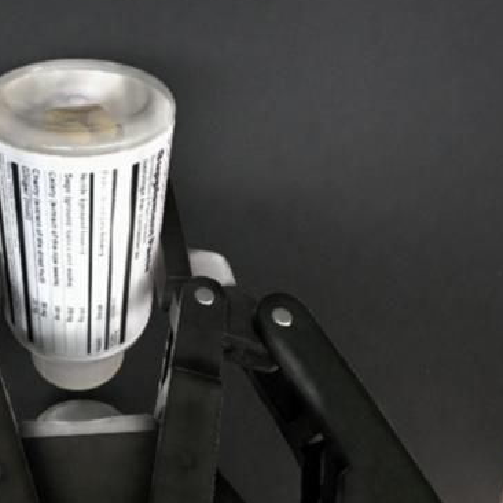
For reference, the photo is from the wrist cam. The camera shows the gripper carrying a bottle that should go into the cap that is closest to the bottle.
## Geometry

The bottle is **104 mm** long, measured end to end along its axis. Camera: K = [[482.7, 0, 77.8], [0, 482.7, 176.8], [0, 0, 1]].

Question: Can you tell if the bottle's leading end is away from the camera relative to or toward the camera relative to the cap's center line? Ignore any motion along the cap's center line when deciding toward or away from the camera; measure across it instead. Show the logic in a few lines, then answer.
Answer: Leading end at (77, 347), cap at (82, 434)
Gap along the axis ≈ 35.9 mm
Pushed straight in, it lands at (77, 428)
Its miss has a component of 6.0 px away from the camera
Scale that way ≈ 1.91 px/mm
Offset = 6.0 / 1.91 = 3.1 mm
=> away

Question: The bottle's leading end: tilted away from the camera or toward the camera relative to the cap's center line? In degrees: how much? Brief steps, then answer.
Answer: If it were straight, the bottle would be seen about 57° from end-on
It's seen about 36° from end-on
Its back end leans 57 - 36 = 21° toward the camera, so its leading end points away from the camera
=> 21 deg away

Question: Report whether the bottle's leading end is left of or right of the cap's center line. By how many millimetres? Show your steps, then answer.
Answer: Leading end at (77, 347), cap at (82, 434)
Gap along the axis ≈ 35.9 mm
Pushed straight in, it lands at (77, 428)
Its miss has a component of 4.2 px left
Scale that way ≈ 2.56 px/mm
Offset = 4.2 / 2.56 = 1.6 mm
=> 1.6 mm left

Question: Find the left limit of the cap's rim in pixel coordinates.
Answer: (36, 434)

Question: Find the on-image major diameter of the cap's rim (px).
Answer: 91

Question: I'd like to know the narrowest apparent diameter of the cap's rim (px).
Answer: 68

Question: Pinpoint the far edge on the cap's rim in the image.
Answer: (81, 403)

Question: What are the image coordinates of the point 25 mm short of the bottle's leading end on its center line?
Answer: (77, 302)

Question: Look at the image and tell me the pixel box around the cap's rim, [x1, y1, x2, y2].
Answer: [36, 403, 127, 471]

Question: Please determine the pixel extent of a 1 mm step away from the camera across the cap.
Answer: 1.9

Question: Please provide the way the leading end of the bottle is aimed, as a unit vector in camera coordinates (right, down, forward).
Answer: [0.00, 0.82, 0.57]

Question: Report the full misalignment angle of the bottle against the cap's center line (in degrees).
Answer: 21
